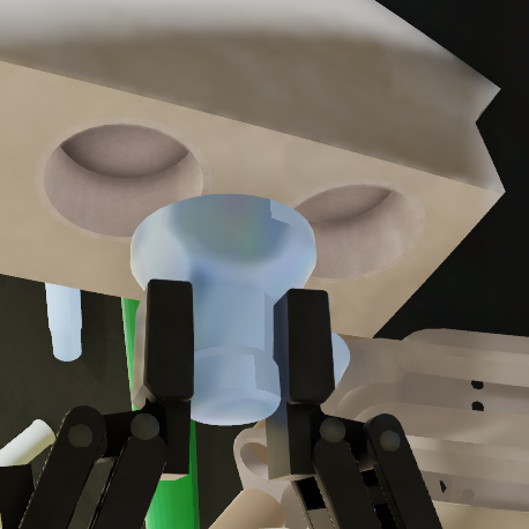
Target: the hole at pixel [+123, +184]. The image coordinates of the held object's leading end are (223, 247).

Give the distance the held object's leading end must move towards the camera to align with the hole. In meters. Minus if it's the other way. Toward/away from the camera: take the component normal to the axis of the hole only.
-0.0088

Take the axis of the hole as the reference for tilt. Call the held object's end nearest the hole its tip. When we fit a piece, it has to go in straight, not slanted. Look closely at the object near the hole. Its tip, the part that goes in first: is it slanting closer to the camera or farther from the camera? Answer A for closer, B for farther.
A

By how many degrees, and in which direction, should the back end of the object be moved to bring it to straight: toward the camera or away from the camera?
7°, toward the camera

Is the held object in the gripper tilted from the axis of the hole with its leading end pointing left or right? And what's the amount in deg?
Right, 1°

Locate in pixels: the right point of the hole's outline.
(203, 183)

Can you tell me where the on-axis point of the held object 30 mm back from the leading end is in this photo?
(230, 395)

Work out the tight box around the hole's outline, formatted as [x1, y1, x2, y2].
[43, 124, 203, 236]

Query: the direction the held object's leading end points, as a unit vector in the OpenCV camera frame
[-0.06, -0.81, 0.59]

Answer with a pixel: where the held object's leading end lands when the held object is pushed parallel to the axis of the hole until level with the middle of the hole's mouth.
(215, 154)
